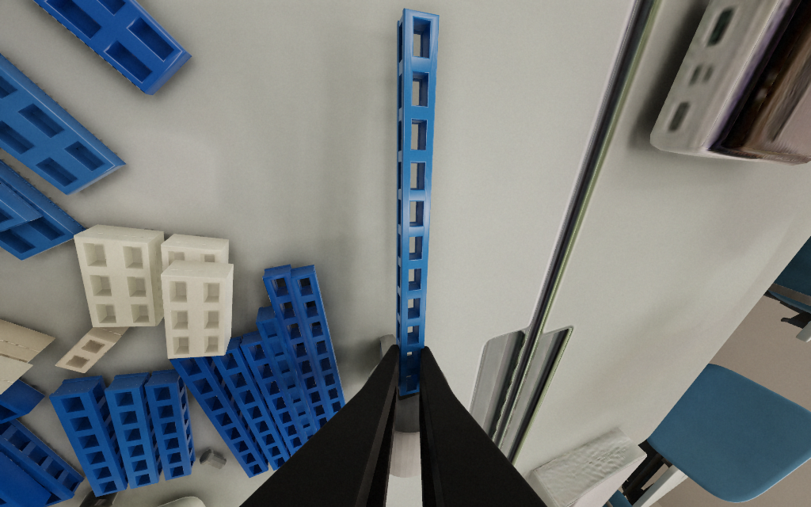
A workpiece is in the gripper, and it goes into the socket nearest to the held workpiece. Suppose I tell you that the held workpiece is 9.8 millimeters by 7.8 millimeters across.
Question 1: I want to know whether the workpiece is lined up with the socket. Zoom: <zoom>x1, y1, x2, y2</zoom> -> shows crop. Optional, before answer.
<zoom>350, 340, 460, 450</zoom>
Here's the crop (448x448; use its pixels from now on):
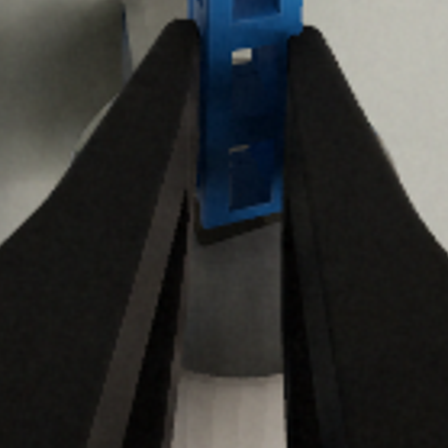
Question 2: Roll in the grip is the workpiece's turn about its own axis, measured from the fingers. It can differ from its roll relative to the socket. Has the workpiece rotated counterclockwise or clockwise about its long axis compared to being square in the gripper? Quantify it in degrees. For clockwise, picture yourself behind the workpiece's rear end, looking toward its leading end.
Counterclockwise, 19 degrees
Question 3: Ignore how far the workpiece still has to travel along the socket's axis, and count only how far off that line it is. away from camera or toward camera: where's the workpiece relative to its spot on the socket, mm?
toward camera, 3 mm
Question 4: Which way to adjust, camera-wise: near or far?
Far.
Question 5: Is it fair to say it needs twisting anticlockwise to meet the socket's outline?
Yes
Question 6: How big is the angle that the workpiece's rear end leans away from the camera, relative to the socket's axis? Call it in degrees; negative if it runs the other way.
7
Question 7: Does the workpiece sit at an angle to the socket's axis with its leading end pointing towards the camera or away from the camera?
Towards
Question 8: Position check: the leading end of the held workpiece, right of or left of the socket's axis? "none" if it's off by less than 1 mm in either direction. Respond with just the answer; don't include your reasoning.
none
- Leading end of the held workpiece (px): (239, 190)
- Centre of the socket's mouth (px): (234, 193)
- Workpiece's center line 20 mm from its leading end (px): (242, 35)
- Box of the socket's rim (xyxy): [173, 143, 298, 248]
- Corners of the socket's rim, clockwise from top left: (173, 171), (266, 143), (298, 215), (200, 248)
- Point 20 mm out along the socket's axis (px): (243, 63)
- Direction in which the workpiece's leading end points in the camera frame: [-0.01, 0.95, 0.32]
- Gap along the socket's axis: 0.004 m
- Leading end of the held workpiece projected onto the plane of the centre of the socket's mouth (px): (237, 216)
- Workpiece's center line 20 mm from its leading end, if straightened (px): (248, 54)
